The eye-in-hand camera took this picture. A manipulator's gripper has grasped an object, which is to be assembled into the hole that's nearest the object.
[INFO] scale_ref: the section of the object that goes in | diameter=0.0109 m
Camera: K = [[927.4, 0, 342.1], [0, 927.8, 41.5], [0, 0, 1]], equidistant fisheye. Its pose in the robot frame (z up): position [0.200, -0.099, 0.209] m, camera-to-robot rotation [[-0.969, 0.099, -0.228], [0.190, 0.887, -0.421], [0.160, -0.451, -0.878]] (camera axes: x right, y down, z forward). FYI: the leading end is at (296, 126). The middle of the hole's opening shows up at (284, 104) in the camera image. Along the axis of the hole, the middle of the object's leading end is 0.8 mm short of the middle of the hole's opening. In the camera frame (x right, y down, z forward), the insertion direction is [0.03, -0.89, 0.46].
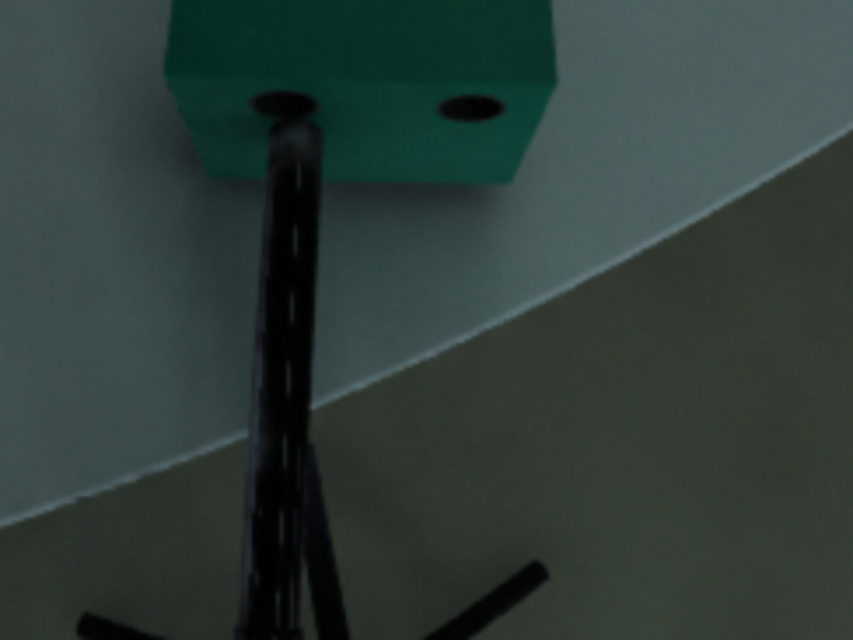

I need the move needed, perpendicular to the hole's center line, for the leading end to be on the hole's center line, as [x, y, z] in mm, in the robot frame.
[3.3, -0.8, 8.3]
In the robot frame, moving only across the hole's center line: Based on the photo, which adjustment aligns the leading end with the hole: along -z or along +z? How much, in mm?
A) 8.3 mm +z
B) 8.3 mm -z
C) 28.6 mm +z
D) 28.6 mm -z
A
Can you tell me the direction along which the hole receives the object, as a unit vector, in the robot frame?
[-0.22, -0.97, 0.00]
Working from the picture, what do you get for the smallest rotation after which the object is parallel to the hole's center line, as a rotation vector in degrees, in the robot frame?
[1, 0, 0]
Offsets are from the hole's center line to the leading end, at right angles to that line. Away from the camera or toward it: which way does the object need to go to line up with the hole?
toward
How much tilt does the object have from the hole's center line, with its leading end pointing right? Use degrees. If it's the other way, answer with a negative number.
0.5
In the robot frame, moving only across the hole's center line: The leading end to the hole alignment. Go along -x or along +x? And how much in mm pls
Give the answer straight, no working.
+x, 3.3 mm
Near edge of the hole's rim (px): (284, 92)
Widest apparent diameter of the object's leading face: 54 px
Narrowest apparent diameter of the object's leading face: 20 px
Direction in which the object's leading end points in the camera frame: [0.04, -0.89, 0.45]
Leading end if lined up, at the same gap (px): (284, 108)
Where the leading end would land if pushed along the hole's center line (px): (297, 122)
